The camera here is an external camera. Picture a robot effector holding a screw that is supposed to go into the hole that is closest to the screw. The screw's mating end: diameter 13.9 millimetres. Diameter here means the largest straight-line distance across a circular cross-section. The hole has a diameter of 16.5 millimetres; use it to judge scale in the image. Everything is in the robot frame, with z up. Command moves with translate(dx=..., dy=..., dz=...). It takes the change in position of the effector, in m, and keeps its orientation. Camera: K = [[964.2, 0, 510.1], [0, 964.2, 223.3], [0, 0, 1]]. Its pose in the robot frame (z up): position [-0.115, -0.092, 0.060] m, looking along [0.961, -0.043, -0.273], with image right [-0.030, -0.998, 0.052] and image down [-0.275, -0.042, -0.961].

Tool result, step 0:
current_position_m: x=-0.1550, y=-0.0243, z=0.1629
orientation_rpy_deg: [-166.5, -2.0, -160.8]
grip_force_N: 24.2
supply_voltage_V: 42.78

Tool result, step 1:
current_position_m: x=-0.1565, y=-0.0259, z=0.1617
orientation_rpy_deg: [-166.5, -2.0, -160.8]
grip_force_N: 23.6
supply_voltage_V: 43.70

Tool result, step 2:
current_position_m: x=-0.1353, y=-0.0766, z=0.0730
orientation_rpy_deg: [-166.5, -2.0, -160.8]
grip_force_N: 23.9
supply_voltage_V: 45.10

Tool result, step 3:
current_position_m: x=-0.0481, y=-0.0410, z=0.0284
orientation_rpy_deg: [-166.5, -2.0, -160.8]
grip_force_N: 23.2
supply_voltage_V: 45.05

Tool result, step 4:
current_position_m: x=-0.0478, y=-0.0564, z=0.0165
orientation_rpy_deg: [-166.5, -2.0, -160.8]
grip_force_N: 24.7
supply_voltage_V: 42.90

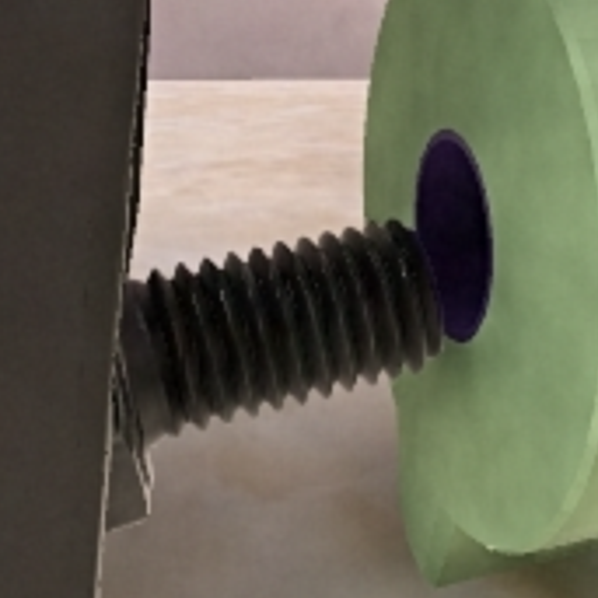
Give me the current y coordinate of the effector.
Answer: -0.0564 m
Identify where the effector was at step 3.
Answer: x=-0.0481, y=-0.0410, z=0.0284
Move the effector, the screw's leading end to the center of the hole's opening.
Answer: translate(dx=-0.0022, dy=-0.0025, dz=0.0056)
